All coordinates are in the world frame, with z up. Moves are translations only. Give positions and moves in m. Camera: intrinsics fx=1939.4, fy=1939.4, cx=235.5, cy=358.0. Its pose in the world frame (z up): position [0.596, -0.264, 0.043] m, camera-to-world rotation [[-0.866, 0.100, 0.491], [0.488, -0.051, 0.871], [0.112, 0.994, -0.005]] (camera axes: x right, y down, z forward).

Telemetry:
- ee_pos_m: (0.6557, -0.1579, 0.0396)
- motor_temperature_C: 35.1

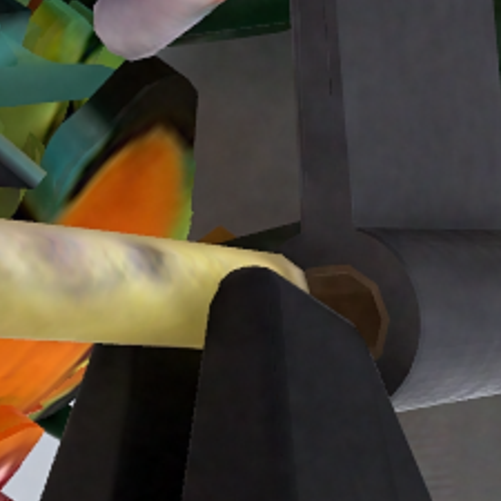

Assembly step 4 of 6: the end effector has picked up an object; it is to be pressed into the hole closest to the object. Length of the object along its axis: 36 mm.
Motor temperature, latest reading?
35.1 C
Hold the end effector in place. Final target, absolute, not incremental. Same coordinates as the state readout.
(0.6557, -0.1579, 0.0396)
